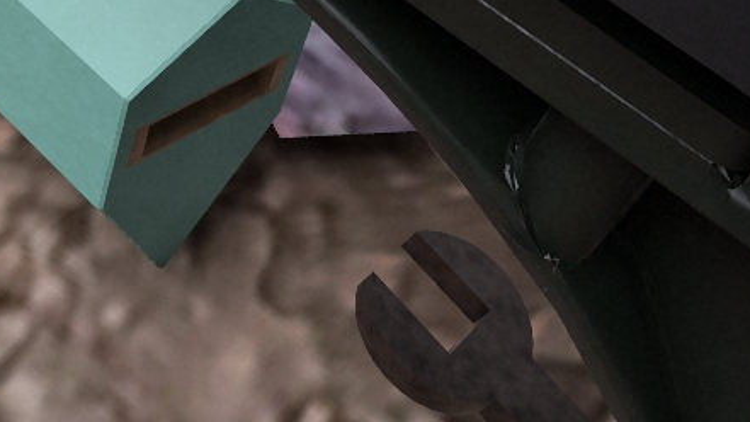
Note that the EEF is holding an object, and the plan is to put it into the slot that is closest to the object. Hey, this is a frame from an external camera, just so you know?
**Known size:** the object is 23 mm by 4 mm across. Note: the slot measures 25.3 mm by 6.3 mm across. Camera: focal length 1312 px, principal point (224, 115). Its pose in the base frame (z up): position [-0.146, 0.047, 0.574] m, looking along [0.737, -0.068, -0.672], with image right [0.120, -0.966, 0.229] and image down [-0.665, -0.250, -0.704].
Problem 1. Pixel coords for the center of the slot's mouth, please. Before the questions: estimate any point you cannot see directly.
(211, 107)
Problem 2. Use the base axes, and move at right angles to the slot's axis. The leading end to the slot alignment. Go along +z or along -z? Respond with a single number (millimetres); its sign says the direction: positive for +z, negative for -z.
-5
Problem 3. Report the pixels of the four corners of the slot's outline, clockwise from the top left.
(149, 125), (278, 59), (267, 90), (141, 158)
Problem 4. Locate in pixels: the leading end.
(387, 258)
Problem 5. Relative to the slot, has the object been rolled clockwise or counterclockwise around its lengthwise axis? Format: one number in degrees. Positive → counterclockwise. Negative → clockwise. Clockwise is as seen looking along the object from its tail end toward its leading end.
-1
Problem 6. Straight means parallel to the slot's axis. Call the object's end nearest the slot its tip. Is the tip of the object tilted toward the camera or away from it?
toward
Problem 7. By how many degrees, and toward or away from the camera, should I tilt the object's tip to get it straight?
14 degrees, away from the camera.
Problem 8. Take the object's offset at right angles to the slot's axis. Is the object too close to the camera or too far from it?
Too close
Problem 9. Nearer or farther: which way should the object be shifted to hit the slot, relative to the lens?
Farther
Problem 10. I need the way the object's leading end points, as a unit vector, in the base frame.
[0.52, 0.82, 0.24]
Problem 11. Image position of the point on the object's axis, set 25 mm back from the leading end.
(529, 410)
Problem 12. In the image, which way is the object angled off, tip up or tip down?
Tip up
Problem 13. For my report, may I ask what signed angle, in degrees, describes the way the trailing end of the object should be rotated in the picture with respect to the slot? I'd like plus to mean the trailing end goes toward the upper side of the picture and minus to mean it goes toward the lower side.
+5°
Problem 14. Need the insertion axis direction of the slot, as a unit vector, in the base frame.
[0.62, 0.78, 0.00]
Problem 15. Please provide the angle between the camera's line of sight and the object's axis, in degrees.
90 degrees
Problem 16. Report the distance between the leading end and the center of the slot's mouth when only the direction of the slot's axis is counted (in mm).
34 mm
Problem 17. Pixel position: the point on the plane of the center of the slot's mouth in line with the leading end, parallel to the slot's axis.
(201, 92)
